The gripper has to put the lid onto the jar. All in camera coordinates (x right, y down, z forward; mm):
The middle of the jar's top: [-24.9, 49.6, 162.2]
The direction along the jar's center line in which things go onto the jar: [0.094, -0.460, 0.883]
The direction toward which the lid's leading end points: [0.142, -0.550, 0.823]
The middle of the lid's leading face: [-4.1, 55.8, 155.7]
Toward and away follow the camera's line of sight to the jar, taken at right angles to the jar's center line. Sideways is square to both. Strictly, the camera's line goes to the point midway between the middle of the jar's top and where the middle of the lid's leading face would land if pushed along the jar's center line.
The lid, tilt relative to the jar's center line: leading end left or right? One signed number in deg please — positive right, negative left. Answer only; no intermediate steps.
1
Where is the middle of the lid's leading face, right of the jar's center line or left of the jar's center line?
right
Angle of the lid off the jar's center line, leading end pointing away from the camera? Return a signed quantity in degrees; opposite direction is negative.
-7
